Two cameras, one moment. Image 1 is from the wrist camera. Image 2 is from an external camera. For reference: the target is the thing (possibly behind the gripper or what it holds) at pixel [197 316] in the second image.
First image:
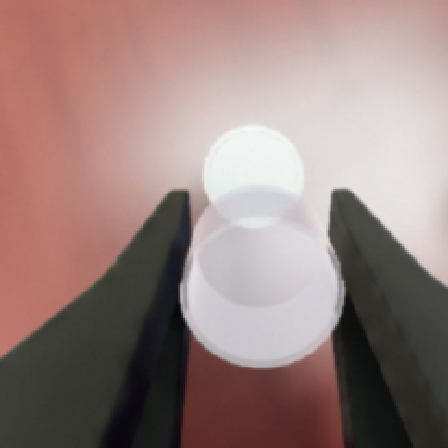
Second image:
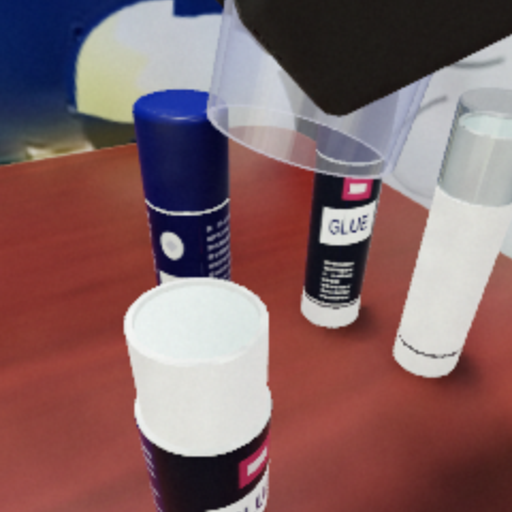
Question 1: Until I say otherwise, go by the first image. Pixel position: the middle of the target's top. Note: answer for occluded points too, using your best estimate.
(253, 175)

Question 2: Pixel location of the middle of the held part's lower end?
(259, 250)

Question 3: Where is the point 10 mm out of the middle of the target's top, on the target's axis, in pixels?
(252, 172)

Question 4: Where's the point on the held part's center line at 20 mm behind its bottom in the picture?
(262, 286)

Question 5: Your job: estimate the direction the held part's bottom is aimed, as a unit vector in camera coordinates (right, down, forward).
[0.00, -0.01, 1.00]

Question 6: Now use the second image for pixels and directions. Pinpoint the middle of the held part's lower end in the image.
(301, 138)

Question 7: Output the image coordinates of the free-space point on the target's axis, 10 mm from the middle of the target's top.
(192, 260)

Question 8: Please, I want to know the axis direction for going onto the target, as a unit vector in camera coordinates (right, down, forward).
[-0.03, 0.71, 0.70]

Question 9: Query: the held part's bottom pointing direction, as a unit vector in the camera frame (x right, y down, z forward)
[-0.25, 0.75, 0.62]

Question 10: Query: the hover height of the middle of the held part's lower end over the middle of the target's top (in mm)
25.3 mm

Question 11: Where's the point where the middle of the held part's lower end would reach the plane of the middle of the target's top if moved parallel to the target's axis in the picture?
(289, 300)

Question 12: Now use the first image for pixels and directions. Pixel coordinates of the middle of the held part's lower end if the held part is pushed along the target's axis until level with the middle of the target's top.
(260, 243)

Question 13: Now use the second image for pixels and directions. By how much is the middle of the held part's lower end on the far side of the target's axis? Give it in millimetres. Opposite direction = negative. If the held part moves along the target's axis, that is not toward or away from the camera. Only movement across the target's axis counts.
+4.5

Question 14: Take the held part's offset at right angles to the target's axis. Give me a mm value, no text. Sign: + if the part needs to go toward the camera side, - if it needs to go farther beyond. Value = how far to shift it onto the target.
4.5

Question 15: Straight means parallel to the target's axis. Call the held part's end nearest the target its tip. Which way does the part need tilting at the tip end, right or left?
Right

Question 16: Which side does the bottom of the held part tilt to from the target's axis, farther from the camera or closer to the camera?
closer
